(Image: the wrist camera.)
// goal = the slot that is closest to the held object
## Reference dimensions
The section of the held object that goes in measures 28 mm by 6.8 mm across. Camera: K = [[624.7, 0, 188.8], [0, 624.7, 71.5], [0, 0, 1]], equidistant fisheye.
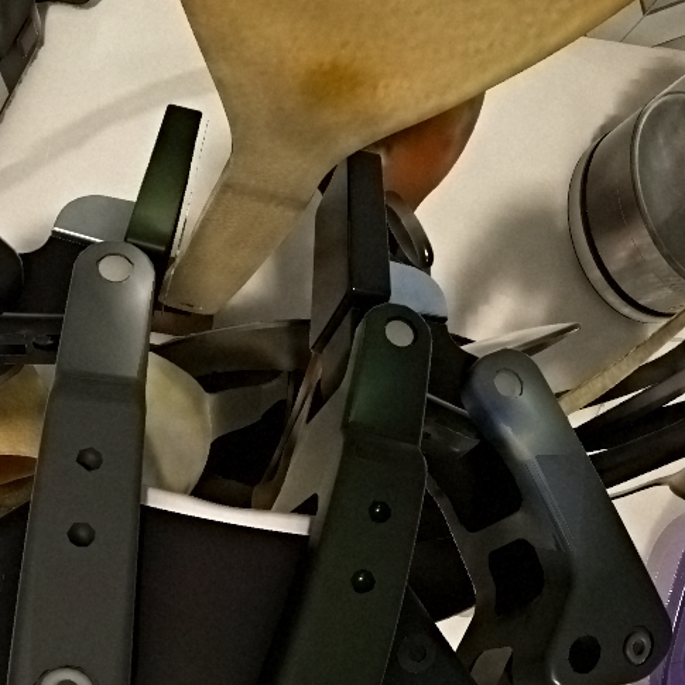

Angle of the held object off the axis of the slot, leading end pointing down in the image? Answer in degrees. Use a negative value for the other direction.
-1
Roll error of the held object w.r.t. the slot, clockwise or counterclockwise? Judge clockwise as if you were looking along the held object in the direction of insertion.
Clockwise
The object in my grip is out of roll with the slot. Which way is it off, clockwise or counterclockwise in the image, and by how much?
Clockwise, by 5°.
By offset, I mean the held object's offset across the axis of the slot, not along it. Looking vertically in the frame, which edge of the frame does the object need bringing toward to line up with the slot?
The top edge
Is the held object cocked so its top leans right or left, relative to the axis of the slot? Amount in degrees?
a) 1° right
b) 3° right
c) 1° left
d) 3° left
b
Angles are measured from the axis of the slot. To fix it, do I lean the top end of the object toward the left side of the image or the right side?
Left side
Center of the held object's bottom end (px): [184, 304]
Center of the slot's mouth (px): [161, 300]
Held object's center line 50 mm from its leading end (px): [197, 284]
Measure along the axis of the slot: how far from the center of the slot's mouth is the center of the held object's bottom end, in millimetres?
Hard to tell from nearly end-on: roughly 15 to 48 mm. A look from the side would settle it.
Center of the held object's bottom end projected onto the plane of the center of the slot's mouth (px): [182, 313]
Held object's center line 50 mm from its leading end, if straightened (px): [189, 282]
